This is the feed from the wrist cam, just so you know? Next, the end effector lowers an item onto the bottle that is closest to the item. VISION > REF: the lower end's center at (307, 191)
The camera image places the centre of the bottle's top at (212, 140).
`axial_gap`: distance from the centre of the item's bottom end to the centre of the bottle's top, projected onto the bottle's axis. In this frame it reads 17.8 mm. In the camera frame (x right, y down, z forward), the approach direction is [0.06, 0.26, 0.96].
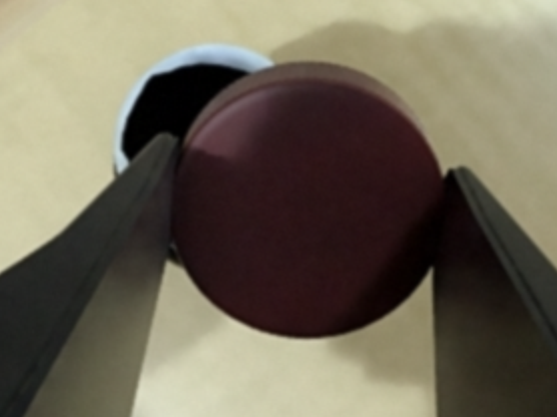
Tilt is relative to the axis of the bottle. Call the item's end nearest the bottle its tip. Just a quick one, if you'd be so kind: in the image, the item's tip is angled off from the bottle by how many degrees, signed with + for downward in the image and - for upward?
-27°

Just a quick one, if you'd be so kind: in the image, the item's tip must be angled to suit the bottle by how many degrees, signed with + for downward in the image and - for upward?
+27°

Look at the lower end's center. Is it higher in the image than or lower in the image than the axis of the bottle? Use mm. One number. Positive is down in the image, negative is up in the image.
+11.6

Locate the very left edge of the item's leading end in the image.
(175, 192)

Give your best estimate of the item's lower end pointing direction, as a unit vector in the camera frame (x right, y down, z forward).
[0.05, -0.21, 0.98]
